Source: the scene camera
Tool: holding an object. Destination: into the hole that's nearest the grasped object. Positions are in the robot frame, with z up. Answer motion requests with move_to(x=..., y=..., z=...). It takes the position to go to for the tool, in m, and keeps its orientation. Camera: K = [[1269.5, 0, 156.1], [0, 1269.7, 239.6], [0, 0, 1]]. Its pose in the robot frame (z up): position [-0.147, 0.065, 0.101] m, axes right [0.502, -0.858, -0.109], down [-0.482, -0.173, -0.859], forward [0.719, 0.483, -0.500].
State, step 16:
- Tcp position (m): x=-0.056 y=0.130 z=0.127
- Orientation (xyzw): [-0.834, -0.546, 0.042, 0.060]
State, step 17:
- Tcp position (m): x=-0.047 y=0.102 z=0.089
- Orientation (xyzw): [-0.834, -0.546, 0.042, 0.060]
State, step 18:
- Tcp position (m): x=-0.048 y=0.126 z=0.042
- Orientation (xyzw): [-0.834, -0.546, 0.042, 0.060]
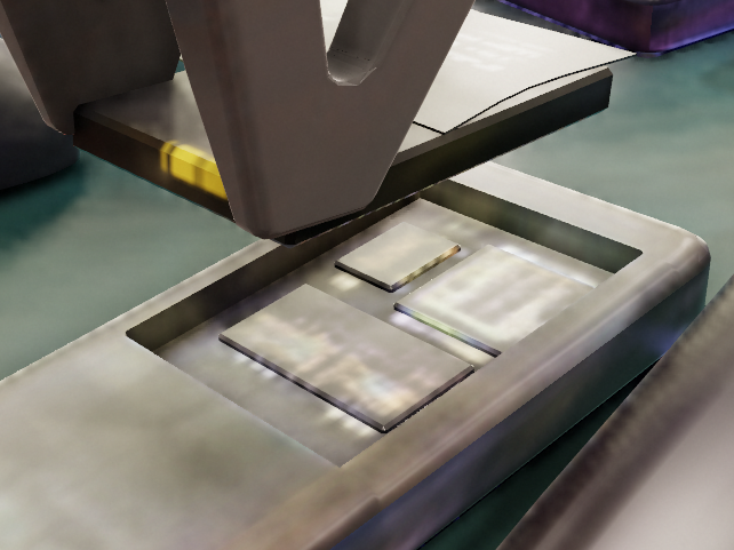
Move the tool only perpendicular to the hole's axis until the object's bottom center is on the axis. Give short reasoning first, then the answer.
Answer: Now at x=-0.048 y=0.126 z=0.042
Move by x=0.004 y=-0.003 z=0.000
x: -0.048 + 0.004 = -0.044
y: 0.126 - 0.003 = 0.123
z: 0.042 + 0.000 = 0.042
Final answer: move_to(x=-0.044, y=0.123, z=0.042)
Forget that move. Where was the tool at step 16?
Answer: x=-0.056 y=0.130 z=0.127
